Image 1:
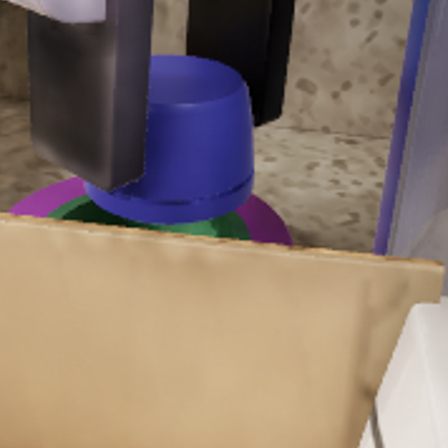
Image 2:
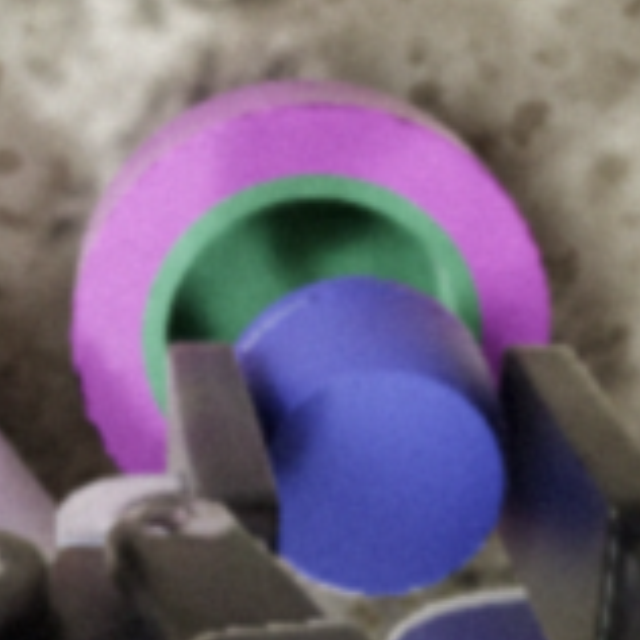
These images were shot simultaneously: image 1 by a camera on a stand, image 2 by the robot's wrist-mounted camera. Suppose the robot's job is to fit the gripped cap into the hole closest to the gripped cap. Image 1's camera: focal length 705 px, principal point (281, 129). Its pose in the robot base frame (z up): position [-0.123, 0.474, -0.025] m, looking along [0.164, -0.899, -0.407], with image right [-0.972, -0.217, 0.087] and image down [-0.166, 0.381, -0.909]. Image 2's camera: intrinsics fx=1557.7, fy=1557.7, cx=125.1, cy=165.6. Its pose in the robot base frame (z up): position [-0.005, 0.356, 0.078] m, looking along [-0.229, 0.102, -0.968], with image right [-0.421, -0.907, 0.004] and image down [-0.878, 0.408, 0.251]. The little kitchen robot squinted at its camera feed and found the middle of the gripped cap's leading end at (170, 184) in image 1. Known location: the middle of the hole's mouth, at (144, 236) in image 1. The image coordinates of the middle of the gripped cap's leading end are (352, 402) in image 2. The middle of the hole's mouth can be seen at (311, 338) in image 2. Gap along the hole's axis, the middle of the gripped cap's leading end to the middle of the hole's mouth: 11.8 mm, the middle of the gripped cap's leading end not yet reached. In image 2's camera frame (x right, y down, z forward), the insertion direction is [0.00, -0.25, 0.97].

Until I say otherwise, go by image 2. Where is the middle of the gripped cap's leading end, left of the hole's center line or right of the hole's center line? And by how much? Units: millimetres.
2.1 mm right
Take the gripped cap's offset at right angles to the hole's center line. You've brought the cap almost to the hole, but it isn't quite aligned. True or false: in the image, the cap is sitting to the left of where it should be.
False
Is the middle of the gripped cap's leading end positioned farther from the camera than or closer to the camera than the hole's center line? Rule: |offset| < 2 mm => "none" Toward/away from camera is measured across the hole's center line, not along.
farther
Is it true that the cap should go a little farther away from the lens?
No
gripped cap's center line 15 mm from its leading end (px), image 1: (172, 111)
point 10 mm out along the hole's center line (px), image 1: (144, 191)
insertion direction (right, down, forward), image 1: [-0.09, 0.91, 0.41]
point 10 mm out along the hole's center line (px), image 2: (322, 369)
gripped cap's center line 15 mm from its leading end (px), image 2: (372, 458)
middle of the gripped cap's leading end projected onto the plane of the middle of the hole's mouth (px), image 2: (339, 364)
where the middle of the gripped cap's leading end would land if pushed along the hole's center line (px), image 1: (169, 236)
